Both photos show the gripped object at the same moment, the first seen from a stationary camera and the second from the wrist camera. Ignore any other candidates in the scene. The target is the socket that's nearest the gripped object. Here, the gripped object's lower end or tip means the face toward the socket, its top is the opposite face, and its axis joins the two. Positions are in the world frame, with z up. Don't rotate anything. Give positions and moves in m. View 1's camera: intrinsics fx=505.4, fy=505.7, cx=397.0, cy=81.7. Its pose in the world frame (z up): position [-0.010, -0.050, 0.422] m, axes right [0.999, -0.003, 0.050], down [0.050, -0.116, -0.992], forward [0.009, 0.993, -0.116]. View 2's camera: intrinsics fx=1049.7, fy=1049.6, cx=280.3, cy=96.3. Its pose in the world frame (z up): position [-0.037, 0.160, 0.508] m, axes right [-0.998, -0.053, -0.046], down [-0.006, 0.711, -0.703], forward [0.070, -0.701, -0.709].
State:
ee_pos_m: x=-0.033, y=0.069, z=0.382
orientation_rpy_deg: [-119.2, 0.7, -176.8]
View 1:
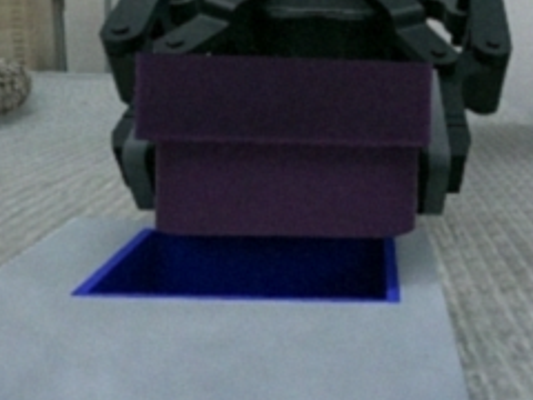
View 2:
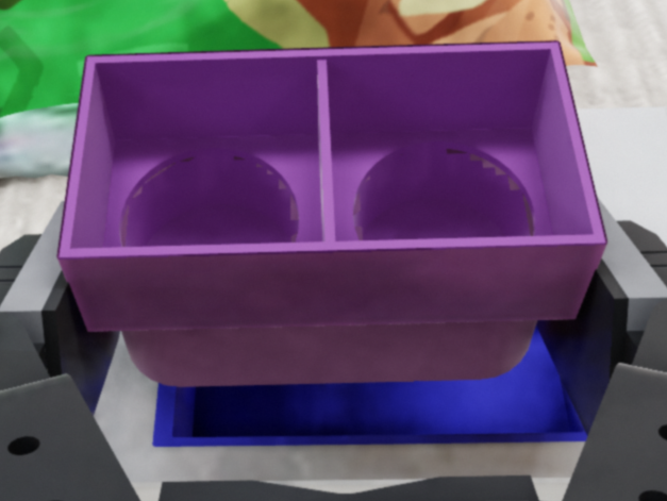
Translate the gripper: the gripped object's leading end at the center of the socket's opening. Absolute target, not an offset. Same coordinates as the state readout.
x=-0.042, y=0.069, z=0.371

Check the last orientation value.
[-119.2, 0.7, -176.8]

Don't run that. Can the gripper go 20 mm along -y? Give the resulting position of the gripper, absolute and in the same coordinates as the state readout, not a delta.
x=-0.033, y=0.049, z=0.382
